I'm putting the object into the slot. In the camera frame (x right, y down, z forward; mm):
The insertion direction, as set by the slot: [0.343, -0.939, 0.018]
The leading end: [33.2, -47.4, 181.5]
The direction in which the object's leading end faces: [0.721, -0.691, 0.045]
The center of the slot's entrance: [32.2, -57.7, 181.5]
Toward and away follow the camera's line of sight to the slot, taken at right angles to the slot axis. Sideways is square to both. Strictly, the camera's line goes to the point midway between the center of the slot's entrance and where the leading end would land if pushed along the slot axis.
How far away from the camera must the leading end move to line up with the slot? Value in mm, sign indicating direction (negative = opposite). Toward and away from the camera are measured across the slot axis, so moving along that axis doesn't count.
-0.5
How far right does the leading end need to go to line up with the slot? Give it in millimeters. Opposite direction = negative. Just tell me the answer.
-4.4
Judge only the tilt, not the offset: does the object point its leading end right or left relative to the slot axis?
right
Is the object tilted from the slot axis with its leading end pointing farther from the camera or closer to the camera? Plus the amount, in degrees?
4° farther
